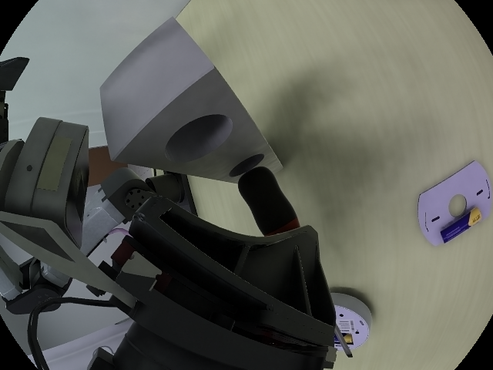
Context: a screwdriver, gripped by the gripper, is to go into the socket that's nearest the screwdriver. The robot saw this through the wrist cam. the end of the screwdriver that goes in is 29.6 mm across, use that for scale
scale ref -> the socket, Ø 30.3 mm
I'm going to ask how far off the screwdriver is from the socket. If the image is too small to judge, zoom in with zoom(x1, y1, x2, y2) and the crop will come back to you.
zoom(210, 150, 330, 270)
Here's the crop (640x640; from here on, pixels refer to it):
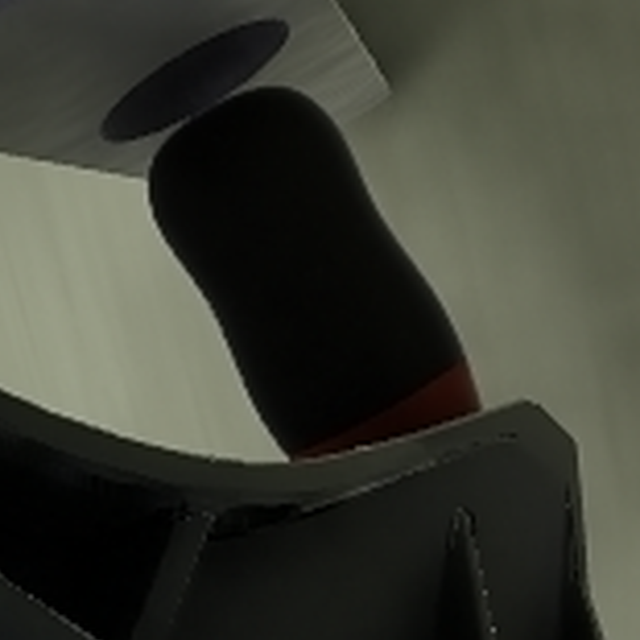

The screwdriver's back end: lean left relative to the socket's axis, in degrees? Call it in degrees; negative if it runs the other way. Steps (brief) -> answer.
Leading end at (212, 115)
50 mm back along its center line: (383, 418)
If it were straight, that would be at (390, 414)
The difference has a component of 8.8 px left
At about 7.12 px/mm, that's 8.8 / 7.12 = 1.2 mm
Its back end leans asin(1.2 / 50) = 1° that way, so its leading end points right
Answer: 1

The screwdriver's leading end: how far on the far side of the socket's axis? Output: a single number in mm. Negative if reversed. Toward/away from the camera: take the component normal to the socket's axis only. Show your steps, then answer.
Leading end at (212, 115), socket at (196, 83)
Gap along the axis ≈ 3.1 mm
Pushed straight in, it lands at (202, 97)
Its miss has a component of 15.5 px farther from the camera
Scale that way ≈ 1.85 px/mm
Offset = 15.5 / 1.85 = 8.4 mm
Answer: 8.4
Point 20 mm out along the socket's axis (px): (270, 206)
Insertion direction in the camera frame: [-0.50, -0.85, 0.19]
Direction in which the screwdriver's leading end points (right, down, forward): [-0.48, -0.86, 0.19]
